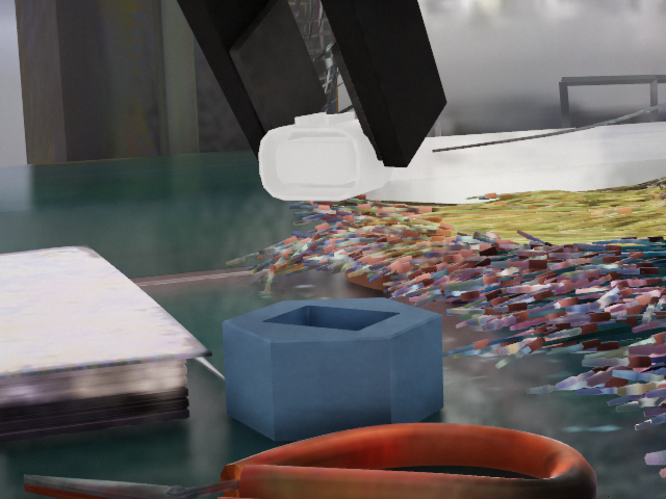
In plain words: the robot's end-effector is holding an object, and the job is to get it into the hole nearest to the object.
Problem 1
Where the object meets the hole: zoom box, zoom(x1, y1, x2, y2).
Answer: zoom(210, 60, 580, 430)
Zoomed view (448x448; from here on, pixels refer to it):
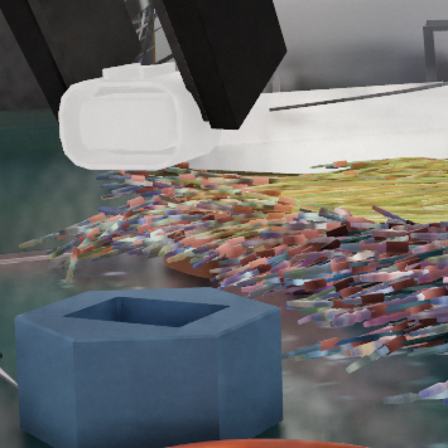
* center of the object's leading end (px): x=144, y=163
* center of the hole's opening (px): x=146, y=311
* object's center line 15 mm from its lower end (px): x=140, y=95
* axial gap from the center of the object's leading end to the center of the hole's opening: 33.0 mm
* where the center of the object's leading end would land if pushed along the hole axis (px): x=149, y=308
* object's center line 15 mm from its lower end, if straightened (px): x=141, y=95
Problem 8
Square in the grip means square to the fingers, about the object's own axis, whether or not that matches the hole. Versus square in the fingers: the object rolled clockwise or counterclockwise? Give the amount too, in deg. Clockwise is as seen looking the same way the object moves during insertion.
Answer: counterclockwise, 8 degrees
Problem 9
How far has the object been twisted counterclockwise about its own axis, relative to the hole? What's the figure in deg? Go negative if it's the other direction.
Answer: +7
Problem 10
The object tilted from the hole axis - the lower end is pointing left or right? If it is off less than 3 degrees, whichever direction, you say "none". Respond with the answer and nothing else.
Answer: none
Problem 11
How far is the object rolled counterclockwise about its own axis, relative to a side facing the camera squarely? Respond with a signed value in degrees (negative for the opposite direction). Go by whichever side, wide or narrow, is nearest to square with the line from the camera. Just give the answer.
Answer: -25
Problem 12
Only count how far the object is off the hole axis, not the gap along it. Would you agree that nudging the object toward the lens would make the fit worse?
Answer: No
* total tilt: 1 degree
